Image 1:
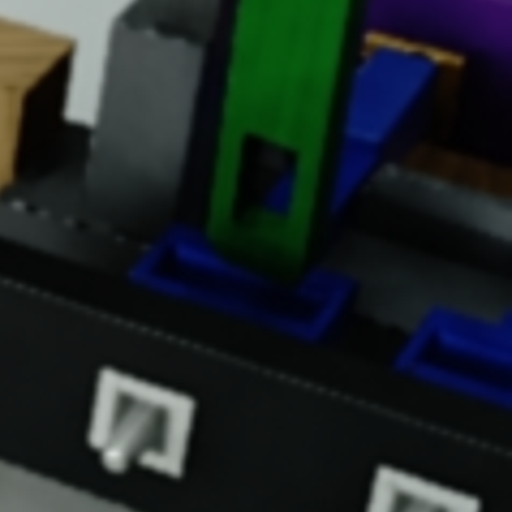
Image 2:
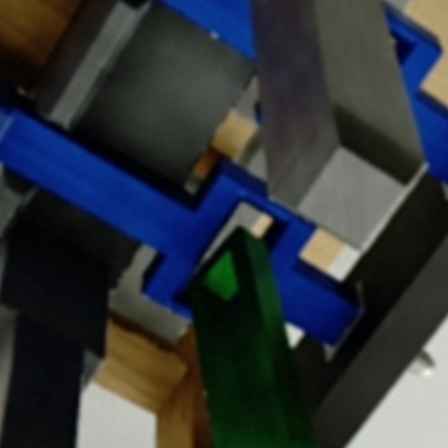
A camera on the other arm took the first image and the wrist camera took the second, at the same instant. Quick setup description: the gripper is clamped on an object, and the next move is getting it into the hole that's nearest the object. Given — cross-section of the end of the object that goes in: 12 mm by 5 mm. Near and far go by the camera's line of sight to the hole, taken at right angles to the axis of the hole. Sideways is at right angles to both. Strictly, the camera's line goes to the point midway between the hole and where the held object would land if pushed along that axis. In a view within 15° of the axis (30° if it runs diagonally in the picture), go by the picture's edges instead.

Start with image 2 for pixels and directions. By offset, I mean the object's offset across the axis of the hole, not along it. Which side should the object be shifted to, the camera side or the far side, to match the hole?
The far side, 2.3 mm.
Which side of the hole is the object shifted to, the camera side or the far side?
The camera side, 2.3 mm.
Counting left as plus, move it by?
-0.7 mm
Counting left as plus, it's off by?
0.7 mm
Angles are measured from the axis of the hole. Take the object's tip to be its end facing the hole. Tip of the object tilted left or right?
Left
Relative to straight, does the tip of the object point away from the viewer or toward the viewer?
toward
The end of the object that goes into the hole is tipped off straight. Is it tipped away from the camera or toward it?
toward
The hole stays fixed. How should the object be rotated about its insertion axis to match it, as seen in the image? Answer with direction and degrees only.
counterclockwise 7 degrees
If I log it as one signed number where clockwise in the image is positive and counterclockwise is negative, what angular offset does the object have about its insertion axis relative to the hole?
7°
